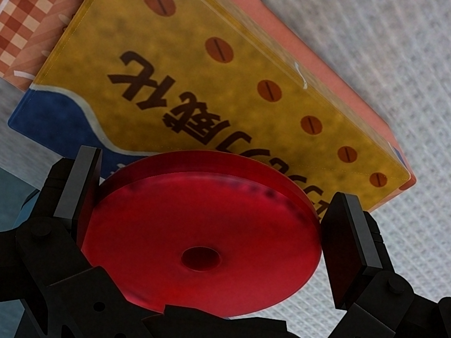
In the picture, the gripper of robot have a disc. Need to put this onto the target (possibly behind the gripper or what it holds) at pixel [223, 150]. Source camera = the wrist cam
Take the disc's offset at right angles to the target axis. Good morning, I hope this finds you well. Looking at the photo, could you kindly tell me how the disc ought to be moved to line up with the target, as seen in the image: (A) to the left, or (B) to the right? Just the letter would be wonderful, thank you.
B
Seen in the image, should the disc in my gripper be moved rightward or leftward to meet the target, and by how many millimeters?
Rightward, 8.2 mm
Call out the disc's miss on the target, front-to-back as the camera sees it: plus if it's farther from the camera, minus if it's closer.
+24.4 mm
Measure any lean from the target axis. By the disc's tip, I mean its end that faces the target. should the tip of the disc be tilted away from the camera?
yes
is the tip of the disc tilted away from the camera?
no
